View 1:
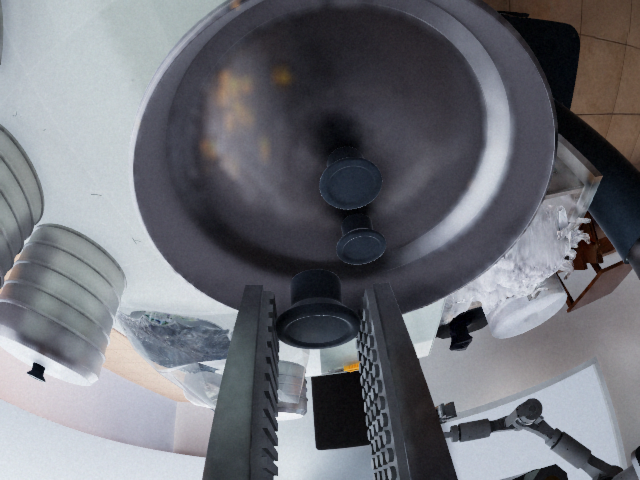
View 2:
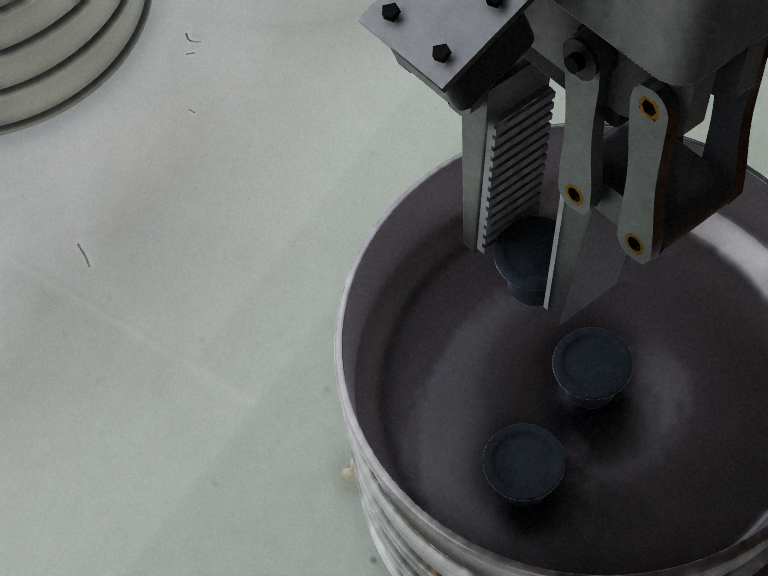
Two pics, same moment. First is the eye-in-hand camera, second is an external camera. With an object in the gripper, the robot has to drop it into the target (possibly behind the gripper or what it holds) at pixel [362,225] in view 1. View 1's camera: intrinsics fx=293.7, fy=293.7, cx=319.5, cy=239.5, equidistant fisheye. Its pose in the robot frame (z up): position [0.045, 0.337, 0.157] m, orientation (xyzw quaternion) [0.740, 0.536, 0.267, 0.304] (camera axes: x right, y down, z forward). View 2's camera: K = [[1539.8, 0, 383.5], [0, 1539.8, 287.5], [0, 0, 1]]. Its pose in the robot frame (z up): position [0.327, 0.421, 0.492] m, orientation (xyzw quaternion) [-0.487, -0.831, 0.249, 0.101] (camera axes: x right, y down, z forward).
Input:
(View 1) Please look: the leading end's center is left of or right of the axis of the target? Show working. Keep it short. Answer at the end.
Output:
Leading end at (315, 284), target at (362, 225)
Gap along the axis ≈ 17.8 mm
Pushed straight in, it lands at (312, 242)
Its miss has a component of 52.2 px left
Scale that way ≈ 2.89 px/mm
Offset = 52.2 / 2.89 = 18.1 mm
Final answer: left

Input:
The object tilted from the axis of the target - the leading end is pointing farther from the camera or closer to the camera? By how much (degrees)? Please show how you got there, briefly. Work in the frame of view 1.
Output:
If it were straight, the object would be seen about 56° from end-on
It's seen about 54° from end-on
Its back end leans 56 - 54 = 2° closer to the camera, so its leading end points farther from the camera
Final answer: 2 degrees farther

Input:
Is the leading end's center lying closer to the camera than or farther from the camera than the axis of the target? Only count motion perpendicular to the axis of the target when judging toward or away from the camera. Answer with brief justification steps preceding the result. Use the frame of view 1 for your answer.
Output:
View 1: leading end at (315, 284), target at (362, 225)
View 2: leading end at (535, 283), target at (594, 333)
Let g be the gap along the axis, d the offset away from view 1's camera, and s the offset to the right in view 1
s ≈ -18.0 mm
In view 1 it looks 14.8 mm out along the axis: 0.72 g + 0.69 d + 0.09 s = 14.8
In view 2 it looks 12.8 mm out along the axis: 0.49 g - 0.75 d - 0.44 s = 12.8
Solving: g = 17.9 mm, d = 5.2 mm
Final answer: farther
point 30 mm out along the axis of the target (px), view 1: (379, 301)
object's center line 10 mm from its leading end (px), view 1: (316, 312)
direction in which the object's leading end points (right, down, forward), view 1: [-0.05, -0.71, 0.71]
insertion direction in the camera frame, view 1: [-0.07, -0.74, 0.67]
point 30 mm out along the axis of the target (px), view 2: (599, 281)
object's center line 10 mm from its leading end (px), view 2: (536, 264)
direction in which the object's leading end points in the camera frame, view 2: [0.05, 0.55, 0.83]
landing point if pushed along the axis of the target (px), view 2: (535, 314)
